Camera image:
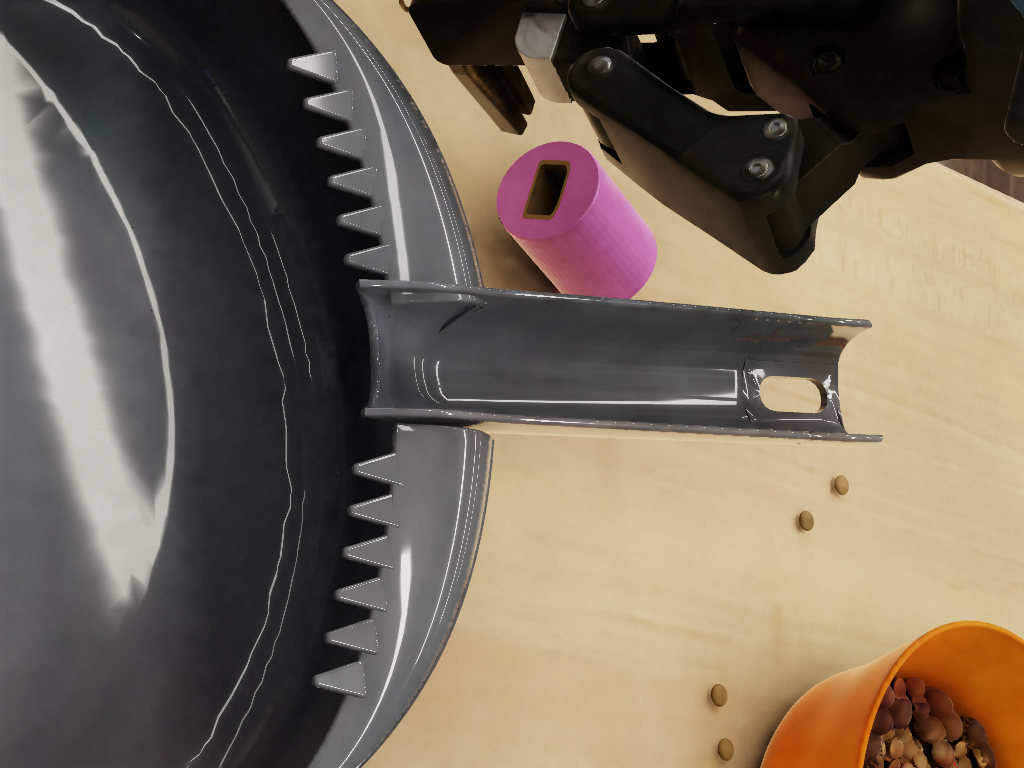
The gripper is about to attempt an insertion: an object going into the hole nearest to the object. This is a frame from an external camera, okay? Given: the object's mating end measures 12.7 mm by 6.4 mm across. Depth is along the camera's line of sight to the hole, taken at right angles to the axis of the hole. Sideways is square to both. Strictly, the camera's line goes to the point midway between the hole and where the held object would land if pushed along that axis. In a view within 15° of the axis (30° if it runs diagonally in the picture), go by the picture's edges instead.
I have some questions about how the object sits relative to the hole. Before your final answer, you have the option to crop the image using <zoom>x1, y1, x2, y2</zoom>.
<zoom>440, 0, 720, 280</zoom>
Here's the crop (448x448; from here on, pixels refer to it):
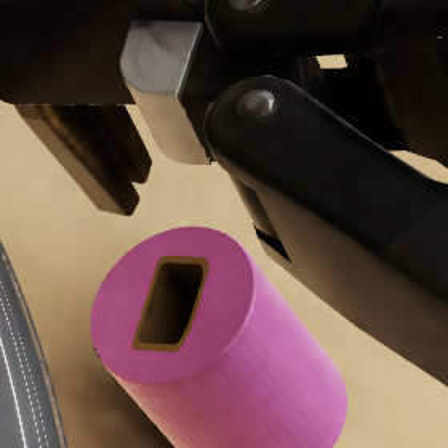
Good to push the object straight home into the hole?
Not yet. Tilt the object's rear end 5° to the left and 4° away from the viewer, pivoting on its leading end. Twist it 7° anticlockwise, as seen from its rear end. Move the object 5.5 mm to the left and 5.0 mm away from the viewer. Then push it straight in.
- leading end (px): (126, 191)
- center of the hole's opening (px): (171, 303)
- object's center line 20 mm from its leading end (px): (84, 118)
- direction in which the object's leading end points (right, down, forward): [0.31, 0.45, 0.84]
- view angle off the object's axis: 38°
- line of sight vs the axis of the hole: 40°
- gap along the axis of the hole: 32.5 mm
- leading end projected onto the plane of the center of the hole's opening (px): (214, 300)
